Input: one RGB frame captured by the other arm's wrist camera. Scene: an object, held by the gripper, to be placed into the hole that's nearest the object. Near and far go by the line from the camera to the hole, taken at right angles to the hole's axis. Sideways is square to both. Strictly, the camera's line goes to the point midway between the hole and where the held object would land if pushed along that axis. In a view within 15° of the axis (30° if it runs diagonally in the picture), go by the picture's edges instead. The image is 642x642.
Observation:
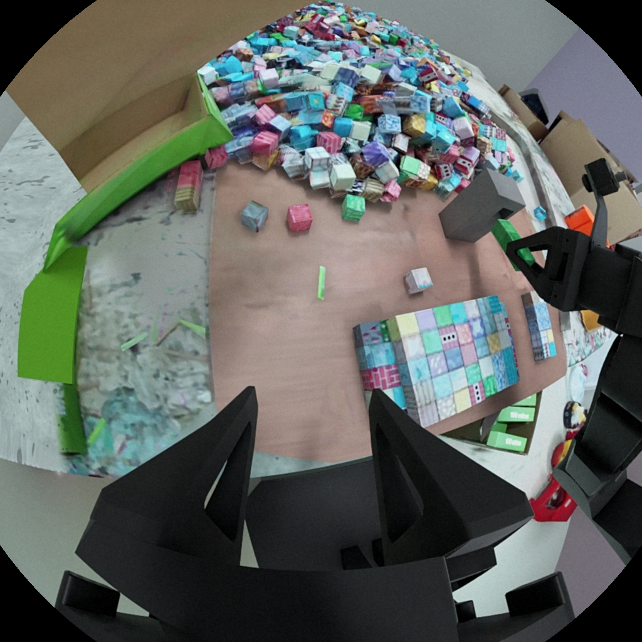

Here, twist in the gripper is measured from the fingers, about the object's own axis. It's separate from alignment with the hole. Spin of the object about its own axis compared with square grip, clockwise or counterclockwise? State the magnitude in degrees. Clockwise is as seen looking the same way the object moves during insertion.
Unclear from this view: probably between 1° counterclockwise and 31° counterclockwise. A closer look or another angle would help.
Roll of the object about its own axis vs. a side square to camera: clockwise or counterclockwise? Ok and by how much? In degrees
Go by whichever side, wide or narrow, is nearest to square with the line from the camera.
Unclear from this view: probably between 18° counterclockwise and 48° counterclockwise. A closer look or another angle would help.
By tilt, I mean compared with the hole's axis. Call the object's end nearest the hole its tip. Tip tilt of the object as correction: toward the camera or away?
As correction, the tip should be tilted 7° toward the camera.
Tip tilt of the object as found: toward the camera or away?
As found, the tip is tilted 7° away from the camera.
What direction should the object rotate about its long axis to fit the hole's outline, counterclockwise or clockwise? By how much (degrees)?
Can't tell exactly from this view: probably between 15° clockwise and 15° counterclockwise. A closer look or another angle would help.
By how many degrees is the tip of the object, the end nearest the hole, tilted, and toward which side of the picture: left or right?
14° to the left
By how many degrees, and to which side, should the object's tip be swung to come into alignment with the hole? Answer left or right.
14 degrees, right
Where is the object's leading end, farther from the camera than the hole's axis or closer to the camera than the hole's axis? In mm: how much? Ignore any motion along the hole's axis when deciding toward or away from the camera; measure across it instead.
Unclear from this view: somewhere between 3 mm farther and 14 mm farther. A closer look or another angle would help.
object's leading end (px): x=499, y=225
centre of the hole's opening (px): x=502, y=214
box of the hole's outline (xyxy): [491, 207, 514, 220]
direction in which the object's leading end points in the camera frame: [-0.16, -0.87, 0.46]
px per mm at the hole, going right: 0.8
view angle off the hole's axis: 63°
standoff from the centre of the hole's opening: 10 mm
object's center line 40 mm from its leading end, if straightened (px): x=510, y=256
